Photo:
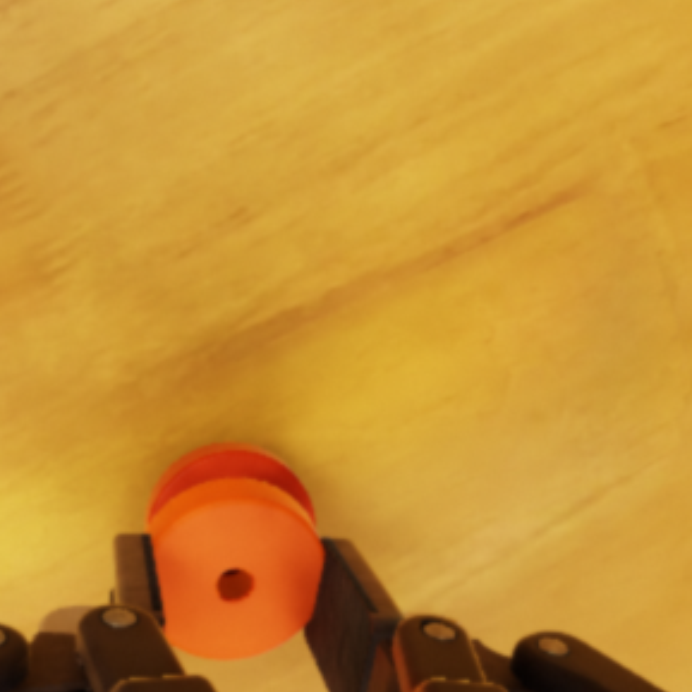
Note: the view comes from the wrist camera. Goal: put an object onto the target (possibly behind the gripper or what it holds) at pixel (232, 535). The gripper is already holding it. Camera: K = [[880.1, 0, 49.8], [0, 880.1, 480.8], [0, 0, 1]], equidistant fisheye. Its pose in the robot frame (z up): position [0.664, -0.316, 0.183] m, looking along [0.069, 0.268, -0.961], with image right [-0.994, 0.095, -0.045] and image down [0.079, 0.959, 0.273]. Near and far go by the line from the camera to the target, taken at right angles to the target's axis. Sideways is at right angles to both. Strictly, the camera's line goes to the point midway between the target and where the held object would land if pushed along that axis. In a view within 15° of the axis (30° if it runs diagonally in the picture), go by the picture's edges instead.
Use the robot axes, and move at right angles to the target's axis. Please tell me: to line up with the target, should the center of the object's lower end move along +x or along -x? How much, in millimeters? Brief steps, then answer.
Move right ≈ 2.8 mm, along [-0.94, -0.34, 0.00]
Move farther from the camera ≈ 0.0 mm, along [-0.34, 0.94, 0.00]
x: 2.8 × -0.94 + 0.0 × -0.34 = -2.6 mm
Answer: -x, 2.6 mm
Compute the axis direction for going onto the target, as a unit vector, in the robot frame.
[0.00, 0.00, -1.00]
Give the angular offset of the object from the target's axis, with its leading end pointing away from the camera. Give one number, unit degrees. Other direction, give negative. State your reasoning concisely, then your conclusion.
If it were straight, the object would be seen about 23° from end-on
It's seen about 31° from end-on
Its back end leans 31 - 23 = 8° farther from the camera, so its leading end points closer to the camera
Answer: -8
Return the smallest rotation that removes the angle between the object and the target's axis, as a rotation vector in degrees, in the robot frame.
[9, -1, 0]
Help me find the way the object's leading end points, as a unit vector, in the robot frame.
[-0.02, -0.16, -0.99]
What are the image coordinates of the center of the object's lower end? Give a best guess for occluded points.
(228, 559)
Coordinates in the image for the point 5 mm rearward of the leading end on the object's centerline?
(231, 572)
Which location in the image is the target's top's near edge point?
(199, 458)
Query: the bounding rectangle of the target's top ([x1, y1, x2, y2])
[147, 451, 316, 614]
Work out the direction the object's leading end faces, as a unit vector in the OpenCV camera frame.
[0.05, -0.42, 0.91]
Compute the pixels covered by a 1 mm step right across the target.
4.7
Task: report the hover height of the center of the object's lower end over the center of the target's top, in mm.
11.0 mm
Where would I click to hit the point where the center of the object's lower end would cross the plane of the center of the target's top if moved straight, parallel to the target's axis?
(220, 540)
